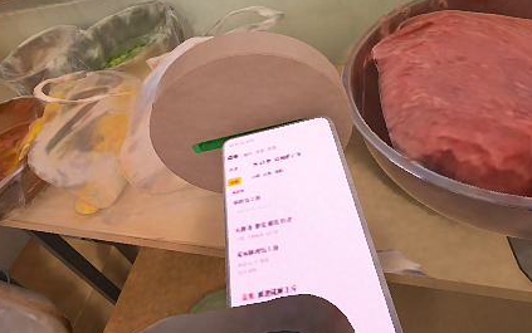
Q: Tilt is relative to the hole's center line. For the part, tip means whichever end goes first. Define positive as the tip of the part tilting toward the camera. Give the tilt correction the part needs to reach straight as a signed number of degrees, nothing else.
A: -2
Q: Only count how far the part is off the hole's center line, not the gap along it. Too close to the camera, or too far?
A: Too close.
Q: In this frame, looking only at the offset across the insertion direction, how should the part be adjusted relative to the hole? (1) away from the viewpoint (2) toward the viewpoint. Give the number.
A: 1
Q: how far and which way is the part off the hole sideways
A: 17.3 mm right
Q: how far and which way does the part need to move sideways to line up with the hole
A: 17.3 mm left
